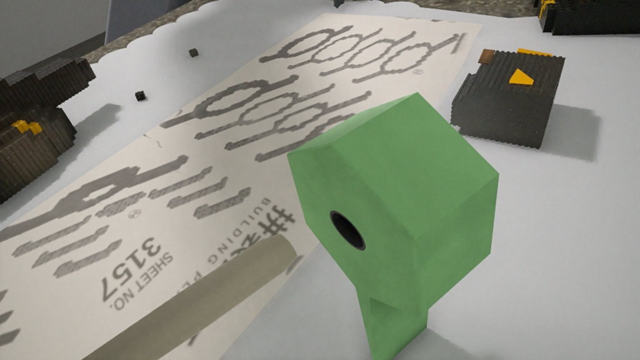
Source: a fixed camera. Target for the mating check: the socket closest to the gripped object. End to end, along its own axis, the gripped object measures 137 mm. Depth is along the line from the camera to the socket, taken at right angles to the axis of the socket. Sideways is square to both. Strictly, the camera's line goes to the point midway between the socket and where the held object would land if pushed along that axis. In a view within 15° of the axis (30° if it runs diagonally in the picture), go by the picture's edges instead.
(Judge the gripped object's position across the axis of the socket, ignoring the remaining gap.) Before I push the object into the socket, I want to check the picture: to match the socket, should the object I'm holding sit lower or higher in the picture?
lower
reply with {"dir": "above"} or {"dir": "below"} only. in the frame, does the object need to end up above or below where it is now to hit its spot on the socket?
{"dir": "below"}
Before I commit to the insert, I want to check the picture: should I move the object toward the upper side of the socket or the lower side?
Move it toward the lower side in the picture.
